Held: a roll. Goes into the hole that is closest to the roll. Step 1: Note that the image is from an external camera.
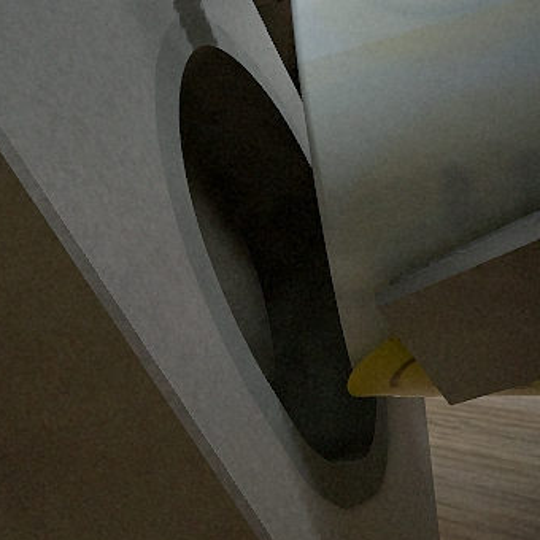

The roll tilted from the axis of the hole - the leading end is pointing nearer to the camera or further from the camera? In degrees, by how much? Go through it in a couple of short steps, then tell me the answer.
If it were straight, the roll would be seen about 79° from end-on
It's seen about 88° from end-on
Its tail end leans 88 - 79 = 9° further from the camera, so its leading end points nearer to the camera
Answer: 9° nearer
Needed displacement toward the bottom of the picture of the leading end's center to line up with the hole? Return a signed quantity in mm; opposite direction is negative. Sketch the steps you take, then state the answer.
Leading end at [324, 178], hole at [293, 243]
Gap along the axis ≈ 7.2 mm
Pushed straight in, it lands at [278, 196]
Its miss has a component of 49.1 px toward the top of the picture
Scale that way ≈ 6.23 px/mm
Offset = 49.1 / 6.23 = 7.9 mm
Answer: 7.9
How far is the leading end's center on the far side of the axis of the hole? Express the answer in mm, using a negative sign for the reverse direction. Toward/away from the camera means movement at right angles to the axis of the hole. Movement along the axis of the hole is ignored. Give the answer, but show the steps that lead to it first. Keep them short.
Leading end at [324, 178], hole at [293, 243]
Gap along the axis ≈ 7.2 mm
Pushed straight in, it lands at [278, 196]
Its miss has a component of 2.9 px further from the camera
Scale that way ≈ 1.78 px/mm
Offset = 2.9 / 1.78 = 1.6 mm
Answer: 1.6
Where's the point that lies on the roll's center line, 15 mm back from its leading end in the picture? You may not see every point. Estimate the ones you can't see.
[444, 154]
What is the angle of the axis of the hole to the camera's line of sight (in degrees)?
75
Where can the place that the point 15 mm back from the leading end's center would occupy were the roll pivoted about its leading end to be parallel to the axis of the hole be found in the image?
[440, 133]
